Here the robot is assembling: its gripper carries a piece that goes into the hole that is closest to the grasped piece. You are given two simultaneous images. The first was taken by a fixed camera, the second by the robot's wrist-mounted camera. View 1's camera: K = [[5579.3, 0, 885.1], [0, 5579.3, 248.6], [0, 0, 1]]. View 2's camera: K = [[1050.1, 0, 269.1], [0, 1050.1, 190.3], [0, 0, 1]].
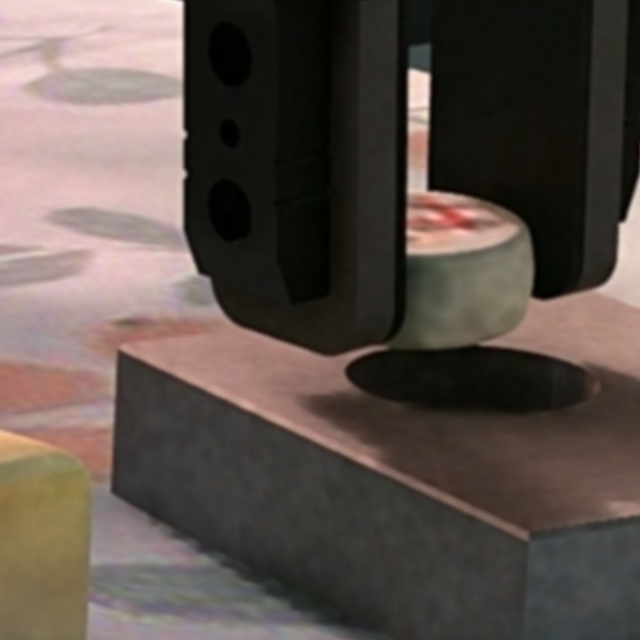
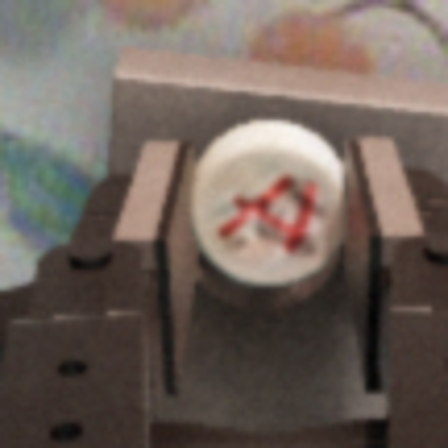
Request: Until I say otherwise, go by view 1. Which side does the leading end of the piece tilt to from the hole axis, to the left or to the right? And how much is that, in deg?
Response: Right, 1°
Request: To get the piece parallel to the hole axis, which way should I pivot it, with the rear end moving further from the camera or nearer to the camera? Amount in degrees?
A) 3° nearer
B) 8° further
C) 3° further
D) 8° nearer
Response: C
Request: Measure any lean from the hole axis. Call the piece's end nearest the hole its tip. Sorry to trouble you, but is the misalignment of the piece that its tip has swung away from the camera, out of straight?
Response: Yes
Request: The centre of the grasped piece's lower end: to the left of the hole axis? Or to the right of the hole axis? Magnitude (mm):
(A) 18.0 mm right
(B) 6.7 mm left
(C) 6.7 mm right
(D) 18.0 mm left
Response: B
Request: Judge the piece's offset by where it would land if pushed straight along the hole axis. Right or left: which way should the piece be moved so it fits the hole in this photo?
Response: right
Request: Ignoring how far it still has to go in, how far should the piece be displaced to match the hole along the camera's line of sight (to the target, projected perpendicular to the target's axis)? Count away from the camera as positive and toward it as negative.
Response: -8.3 mm
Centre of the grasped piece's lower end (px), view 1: (410, 315)
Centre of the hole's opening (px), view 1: (472, 378)
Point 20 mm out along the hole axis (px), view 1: (484, 187)
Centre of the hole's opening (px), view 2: (263, 241)
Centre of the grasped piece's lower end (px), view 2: (269, 190)
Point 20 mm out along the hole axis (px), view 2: (270, 300)
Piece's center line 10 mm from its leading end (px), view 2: (269, 218)
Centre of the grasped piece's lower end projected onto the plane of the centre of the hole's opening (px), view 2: (268, 181)
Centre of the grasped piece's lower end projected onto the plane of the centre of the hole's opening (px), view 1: (407, 352)
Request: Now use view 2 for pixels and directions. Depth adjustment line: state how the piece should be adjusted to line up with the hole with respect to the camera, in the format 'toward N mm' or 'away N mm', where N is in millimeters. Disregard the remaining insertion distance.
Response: away 10.5 mm
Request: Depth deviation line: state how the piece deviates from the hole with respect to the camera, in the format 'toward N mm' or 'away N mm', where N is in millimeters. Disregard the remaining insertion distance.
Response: toward 10.5 mm
